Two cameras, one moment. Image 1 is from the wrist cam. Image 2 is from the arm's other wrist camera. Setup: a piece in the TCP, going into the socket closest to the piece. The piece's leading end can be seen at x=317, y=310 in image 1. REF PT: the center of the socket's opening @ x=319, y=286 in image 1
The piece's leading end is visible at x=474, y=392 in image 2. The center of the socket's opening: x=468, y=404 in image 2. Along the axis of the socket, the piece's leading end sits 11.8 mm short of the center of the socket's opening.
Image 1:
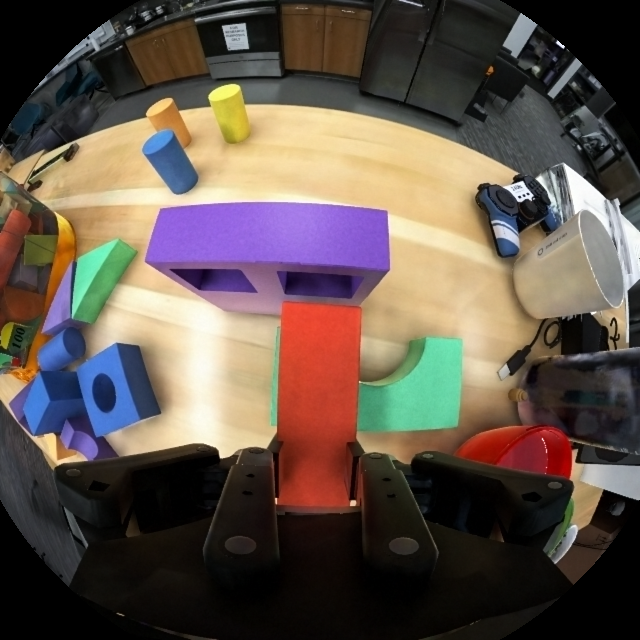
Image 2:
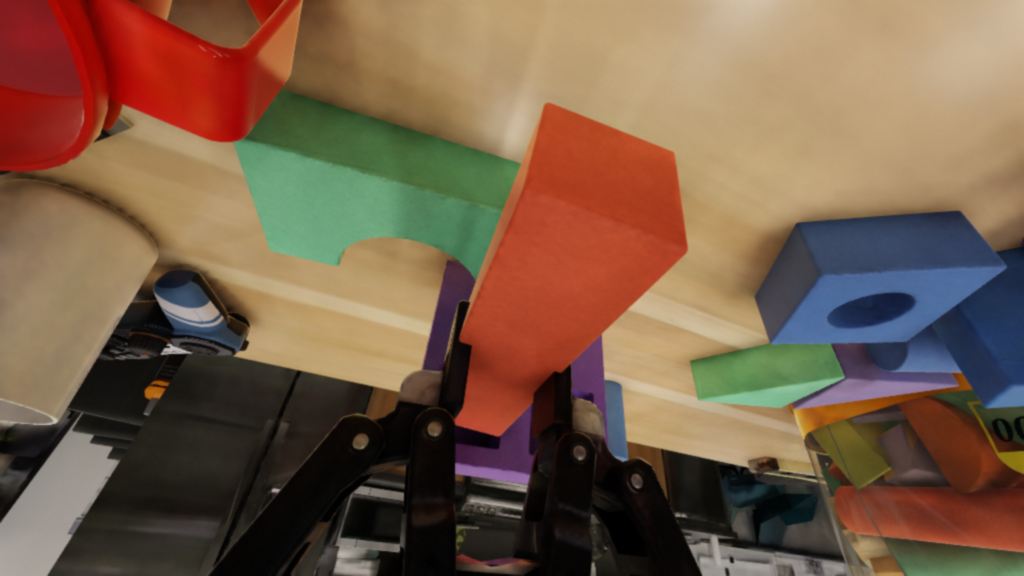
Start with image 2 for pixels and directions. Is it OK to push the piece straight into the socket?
Not yet. Roll the piece 6° anticlockwise, as seen from its rear end. Shift the piece 3.1 mm toward the bottom of the picture. Then guide it straight in.
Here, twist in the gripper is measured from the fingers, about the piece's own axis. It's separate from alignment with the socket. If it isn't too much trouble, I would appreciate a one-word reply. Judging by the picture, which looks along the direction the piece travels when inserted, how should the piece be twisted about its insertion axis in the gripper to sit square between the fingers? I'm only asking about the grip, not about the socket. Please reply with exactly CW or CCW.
CCW
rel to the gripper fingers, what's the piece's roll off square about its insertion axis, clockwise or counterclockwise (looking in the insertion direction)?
clockwise
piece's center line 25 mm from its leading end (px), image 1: x=315, y=358
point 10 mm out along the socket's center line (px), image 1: x=317, y=305
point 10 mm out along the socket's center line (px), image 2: x=472, y=399
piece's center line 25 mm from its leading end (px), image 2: x=484, y=375
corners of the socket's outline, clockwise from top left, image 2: x=439, y=363, x=506, y=376, x=499, y=450, x=424, y=438
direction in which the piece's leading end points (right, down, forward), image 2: [-0.29, 0.55, 0.79]
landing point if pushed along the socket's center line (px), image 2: x=469, y=399
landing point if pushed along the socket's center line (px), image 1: x=319, y=288
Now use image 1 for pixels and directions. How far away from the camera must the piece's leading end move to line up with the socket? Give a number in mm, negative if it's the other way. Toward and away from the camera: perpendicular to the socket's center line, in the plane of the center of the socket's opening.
-3.1
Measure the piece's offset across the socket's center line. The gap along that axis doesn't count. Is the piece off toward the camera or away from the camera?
away from the camera
